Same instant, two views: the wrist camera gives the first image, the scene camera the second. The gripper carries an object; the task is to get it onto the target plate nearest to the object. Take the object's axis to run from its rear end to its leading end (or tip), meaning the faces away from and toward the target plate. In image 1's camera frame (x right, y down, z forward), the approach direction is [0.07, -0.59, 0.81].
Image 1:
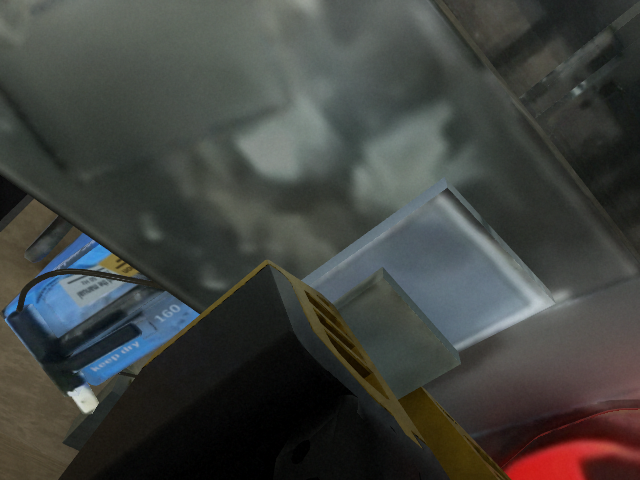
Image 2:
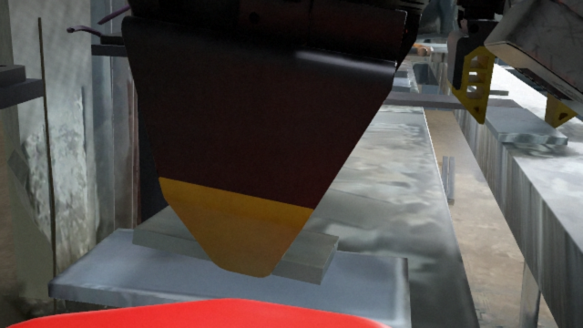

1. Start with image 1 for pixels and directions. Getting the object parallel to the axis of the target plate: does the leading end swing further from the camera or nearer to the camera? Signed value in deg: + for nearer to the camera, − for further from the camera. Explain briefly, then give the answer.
Leading end at (337, 365)
10 mm back along its center line: (336, 393)
If it were straight, that would be at (336, 397)
The difference has a component of 3.6 px nearer to the camera
At about 2.58 px/mm, that's 3.6 / 2.58 = 1.4 mm
Its rear end leans asin(1.4 / 10) = 8° that way, so its leading end points further from the camera
So: +8

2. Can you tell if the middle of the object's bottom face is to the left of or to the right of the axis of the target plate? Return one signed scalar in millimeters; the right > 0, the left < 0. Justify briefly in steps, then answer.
Leading end at (337, 365), target plate at (341, 345)
Gap along the axis ≈ 6.6 mm
Pushed straight on, it lands at (338, 346)
Its miss has a component of 2.6 px to the left
Scale that way ≈ 3.7 px/mm
Offset = 2.6 / 3.7 = 0.7 mm
So: -0.7

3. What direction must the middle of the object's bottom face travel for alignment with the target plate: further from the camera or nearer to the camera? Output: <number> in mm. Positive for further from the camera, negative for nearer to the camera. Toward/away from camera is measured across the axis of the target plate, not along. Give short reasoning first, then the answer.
Image 1: leading end at (337, 365), target plate at (341, 345)
Image 2: leading end at (239, 248), target plate at (241, 269)
Let g be the gap along the axis, d the offset away from image 1's camera, and s the offset to the right in image 1
s ≈ -0.7 mm
In image 1 it looks 5.0 mm out along the axis: 0.74 g + 0.67 d = 5.0
In image 2 it looks 6.2 mm out along the axis: 0.9 g - 0.23 d - 0.38 s = 6.2
Solving: g = 6.6 mm, d = 0.1 mm
So: -0.1

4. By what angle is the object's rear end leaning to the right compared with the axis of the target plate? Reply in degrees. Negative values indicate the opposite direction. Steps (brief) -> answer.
Leading end at (337, 365)
10 mm back along its center line: (336, 393)
If it were straight, that would be at (336, 397)
The difference has a component of 0.2 px to the left
At about 4.11 px/mm, that's 0.2 / 4.11 = 0.0 mm
Its rear end leans asin(0.0 / 10) = 0° that way
So: 0
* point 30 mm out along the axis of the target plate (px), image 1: (336, 447)
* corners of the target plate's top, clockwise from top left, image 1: (165, 379), (450, 184), (556, 304), (273, 447)
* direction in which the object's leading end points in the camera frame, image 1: [0.07, -0.47, 0.88]
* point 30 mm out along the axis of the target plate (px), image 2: (243, 174)
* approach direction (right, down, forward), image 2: [-0.04, 0.96, 0.28]
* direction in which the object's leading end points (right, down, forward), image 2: [-0.15, 0.97, 0.19]
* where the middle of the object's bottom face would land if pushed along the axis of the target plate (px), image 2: (239, 268)

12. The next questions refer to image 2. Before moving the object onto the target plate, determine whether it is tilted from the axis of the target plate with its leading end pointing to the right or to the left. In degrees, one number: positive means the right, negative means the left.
-7

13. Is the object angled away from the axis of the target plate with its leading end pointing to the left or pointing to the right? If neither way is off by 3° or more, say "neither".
left
